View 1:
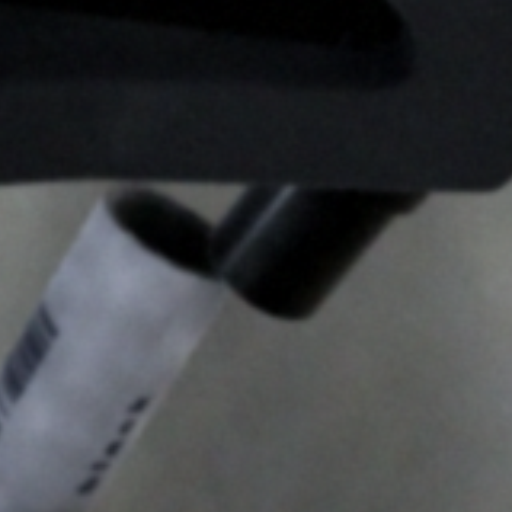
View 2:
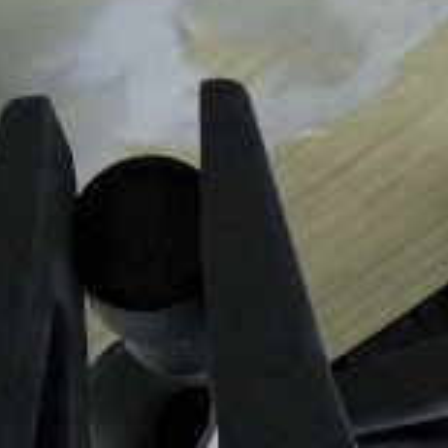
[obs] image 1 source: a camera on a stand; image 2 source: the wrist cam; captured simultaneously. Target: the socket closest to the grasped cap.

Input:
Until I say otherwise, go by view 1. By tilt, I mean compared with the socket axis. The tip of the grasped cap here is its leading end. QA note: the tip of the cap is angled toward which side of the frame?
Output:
Left
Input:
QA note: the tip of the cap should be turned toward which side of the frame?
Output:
Right
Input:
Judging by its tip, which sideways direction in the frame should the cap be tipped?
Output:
Right
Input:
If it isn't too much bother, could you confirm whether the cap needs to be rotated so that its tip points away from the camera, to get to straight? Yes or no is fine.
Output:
No
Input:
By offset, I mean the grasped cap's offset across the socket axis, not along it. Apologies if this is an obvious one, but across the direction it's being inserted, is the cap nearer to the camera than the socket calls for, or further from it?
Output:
nearer
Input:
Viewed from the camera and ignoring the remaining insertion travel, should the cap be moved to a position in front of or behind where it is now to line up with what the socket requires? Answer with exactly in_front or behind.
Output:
behind
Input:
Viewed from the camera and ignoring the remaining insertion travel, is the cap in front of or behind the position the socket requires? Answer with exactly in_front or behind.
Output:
in_front
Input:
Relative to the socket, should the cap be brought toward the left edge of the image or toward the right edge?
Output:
It should be brought toward the left edge.
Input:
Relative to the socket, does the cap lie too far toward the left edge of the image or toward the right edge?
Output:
It lies too far toward the right edge.
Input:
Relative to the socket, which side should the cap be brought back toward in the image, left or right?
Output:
Left
